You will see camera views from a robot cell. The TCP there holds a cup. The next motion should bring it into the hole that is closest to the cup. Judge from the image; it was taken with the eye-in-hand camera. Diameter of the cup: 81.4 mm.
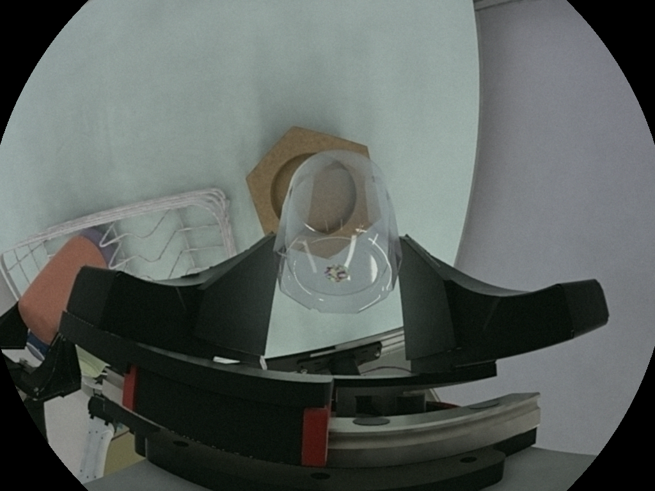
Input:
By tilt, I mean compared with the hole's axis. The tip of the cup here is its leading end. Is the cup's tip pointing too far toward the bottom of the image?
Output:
No

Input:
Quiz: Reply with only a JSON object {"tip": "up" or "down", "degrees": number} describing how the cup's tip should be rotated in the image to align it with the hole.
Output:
{"tip": "down", "degrees": 13}

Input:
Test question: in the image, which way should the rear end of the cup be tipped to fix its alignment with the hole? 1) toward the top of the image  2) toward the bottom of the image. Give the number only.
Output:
1

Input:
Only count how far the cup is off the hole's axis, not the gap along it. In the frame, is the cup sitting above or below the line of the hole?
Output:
Above

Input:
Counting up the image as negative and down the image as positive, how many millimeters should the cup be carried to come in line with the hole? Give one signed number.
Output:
+7.9 mm

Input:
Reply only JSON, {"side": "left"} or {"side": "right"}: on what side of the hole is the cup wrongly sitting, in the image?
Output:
{"side": "right"}

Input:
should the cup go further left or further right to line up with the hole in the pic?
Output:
further left

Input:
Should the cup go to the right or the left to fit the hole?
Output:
It should go to the left.
